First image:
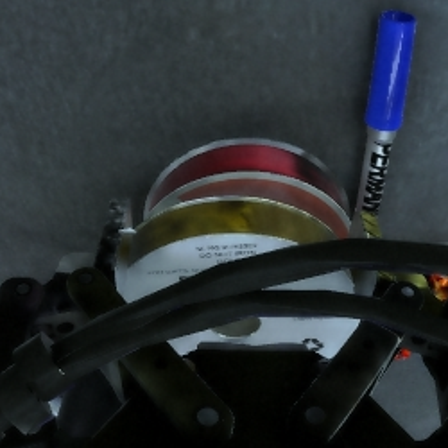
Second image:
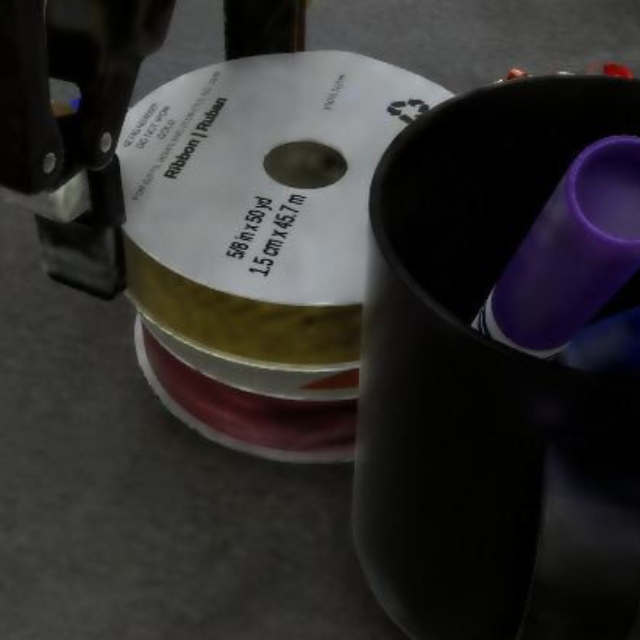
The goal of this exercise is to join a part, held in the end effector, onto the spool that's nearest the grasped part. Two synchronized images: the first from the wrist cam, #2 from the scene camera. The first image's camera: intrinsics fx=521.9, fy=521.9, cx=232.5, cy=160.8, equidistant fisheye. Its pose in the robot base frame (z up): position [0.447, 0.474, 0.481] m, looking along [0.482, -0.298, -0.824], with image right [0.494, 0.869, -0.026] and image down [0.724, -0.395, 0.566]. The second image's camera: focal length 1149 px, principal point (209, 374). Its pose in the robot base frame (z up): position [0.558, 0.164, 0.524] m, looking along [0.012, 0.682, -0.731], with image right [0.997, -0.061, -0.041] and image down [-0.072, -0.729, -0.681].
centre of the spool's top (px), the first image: (246, 264)
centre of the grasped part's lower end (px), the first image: (233, 284)
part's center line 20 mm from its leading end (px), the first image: (232, 322)
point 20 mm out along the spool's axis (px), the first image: (245, 299)
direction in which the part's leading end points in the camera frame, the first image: [0.01, -0.59, 0.80]
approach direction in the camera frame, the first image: [0.03, -0.57, 0.82]
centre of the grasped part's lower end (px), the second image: (299, 231)
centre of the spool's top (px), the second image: (311, 258)
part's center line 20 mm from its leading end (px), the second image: (304, 168)
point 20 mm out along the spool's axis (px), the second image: (313, 199)
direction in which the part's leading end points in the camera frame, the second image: [0.00, 0.68, 0.73]
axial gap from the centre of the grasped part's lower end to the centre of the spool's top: 13 mm
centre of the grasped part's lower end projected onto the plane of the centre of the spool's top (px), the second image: (298, 270)
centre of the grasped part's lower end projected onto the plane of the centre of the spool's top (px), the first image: (233, 262)

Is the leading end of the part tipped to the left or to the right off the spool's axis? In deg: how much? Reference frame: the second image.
left, 2.2°

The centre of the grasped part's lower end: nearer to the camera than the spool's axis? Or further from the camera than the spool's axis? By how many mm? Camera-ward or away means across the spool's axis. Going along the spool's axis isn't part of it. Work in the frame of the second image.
nearer, 5 mm

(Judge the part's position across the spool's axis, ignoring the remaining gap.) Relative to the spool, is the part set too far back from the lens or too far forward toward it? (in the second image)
Too far forward toward the lens, 5 mm.

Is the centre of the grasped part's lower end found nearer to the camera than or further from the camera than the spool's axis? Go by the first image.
nearer
